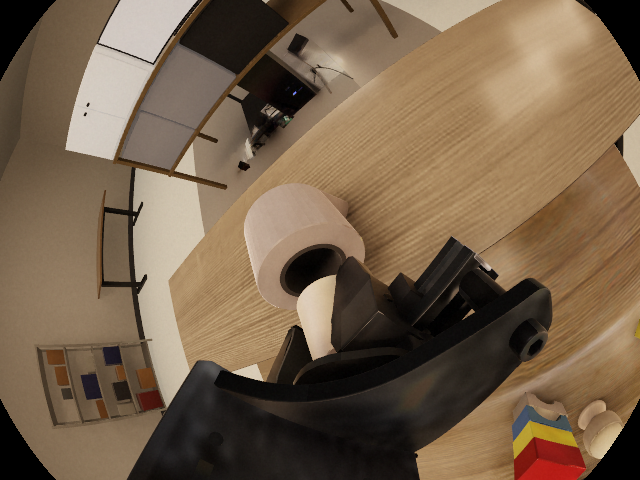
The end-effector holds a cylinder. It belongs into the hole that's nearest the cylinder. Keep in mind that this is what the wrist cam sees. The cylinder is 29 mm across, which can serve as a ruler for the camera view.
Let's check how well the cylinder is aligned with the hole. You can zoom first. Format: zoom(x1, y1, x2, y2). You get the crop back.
zoom(250, 220, 380, 350)
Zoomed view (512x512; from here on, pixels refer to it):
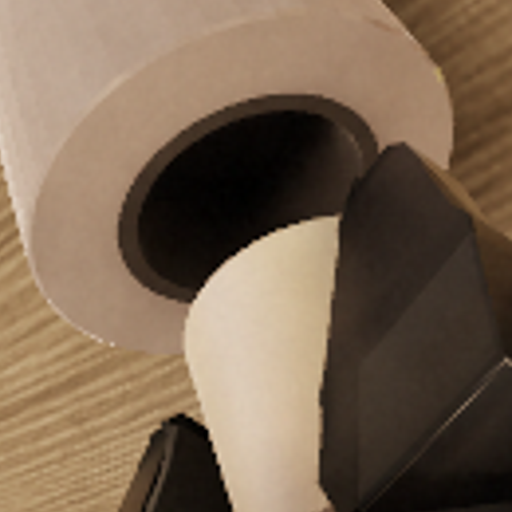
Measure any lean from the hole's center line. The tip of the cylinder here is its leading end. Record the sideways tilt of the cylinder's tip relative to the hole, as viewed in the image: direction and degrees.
Right, 3.3°
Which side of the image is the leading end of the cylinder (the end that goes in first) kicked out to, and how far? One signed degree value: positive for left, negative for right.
-3.3°
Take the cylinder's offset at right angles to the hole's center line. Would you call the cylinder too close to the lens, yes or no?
Yes
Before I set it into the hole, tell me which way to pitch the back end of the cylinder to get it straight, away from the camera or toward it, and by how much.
Away from the camera by 6.4°
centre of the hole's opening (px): (254, 207)
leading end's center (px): (312, 315)
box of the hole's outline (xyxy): [137, 111, 363, 291]
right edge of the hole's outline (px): (360, 150)
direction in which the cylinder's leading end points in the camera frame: [-0.28, -0.52, 0.81]
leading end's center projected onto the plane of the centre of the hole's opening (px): (248, 196)
